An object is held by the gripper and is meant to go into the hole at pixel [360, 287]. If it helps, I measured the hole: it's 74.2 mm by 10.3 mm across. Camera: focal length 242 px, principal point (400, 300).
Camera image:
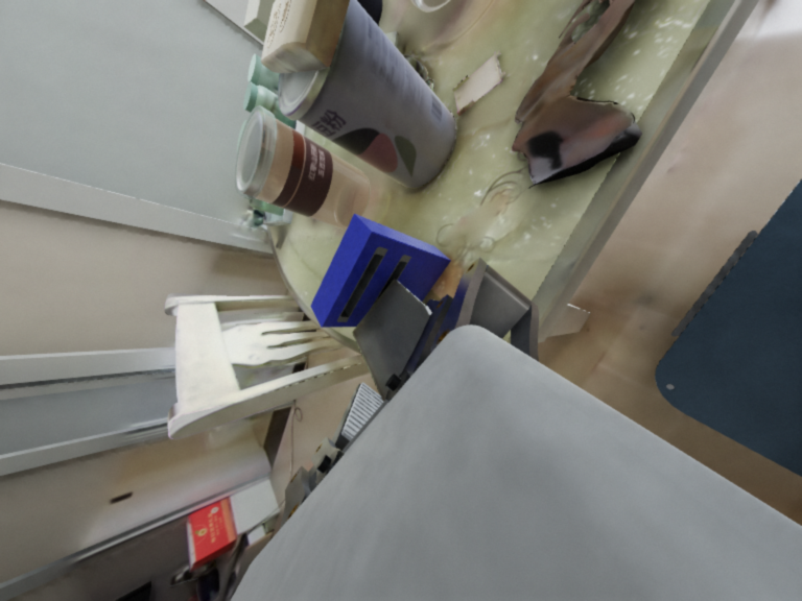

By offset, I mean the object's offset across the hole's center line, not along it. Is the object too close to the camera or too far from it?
Too far
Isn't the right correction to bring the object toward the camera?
Yes
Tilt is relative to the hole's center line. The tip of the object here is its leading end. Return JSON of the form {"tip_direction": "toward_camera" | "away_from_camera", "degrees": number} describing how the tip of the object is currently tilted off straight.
{"tip_direction": "away_from_camera", "degrees": 21.2}
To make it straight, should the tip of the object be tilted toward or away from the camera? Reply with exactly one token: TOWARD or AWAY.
TOWARD
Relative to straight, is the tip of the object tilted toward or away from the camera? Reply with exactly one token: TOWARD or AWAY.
AWAY
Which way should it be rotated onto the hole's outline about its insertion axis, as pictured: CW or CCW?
CCW
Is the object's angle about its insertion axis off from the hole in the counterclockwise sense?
No.
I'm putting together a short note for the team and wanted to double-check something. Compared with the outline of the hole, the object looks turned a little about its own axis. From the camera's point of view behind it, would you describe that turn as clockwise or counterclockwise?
Clockwise
